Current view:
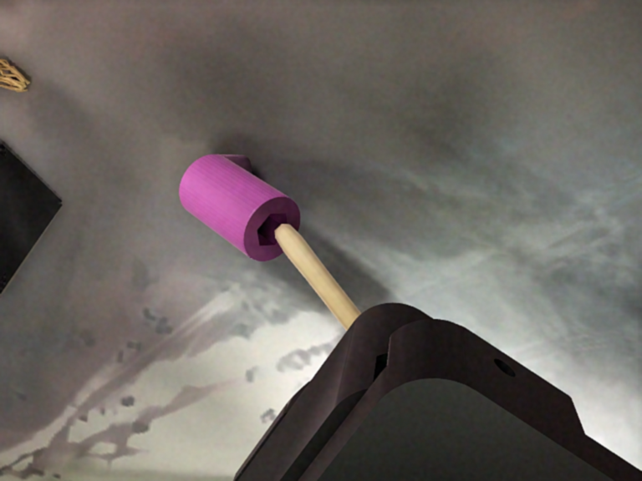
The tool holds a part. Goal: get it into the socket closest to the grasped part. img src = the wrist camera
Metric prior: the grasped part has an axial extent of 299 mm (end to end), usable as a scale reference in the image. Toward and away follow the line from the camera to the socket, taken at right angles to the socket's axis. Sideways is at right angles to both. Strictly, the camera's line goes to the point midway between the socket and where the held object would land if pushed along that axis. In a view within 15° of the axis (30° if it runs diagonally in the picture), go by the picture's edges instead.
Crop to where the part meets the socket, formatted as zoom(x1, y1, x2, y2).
zoom(240, 190, 370, 320)
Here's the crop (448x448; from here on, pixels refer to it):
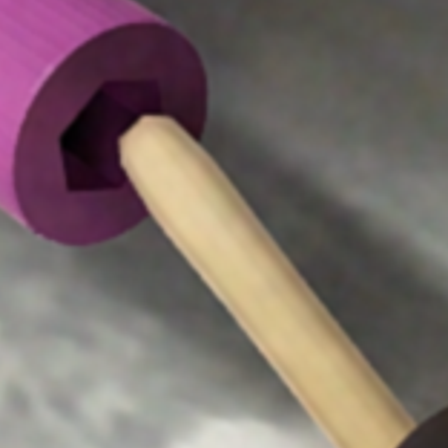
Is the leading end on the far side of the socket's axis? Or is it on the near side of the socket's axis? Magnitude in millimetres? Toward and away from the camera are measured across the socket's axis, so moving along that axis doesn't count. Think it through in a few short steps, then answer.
Leading end at [140, 132], socket at [112, 135]
Gap along the axis ≈ 1.5 mm
Pushed straight in, it lands at [129, 125]
Its miss has a component of 7.9 px to the far side
Scale that way ≈ 7.73 px/mm
Offset = 7.9 / 7.73 = 1.0 mm
=> Far side, 1.0 mm
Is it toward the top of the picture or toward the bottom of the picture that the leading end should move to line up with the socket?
Down
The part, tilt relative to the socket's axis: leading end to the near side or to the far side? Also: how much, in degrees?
Far side, 2°
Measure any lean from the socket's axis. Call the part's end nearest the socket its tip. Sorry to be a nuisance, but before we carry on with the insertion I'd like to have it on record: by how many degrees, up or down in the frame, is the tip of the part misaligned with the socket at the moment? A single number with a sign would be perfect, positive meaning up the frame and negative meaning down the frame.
+13°
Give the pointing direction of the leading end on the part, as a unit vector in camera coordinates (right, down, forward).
[-0.48, -0.58, 0.65]
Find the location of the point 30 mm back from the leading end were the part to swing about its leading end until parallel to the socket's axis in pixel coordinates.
[365, 285]
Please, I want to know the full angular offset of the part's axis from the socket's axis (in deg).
13°
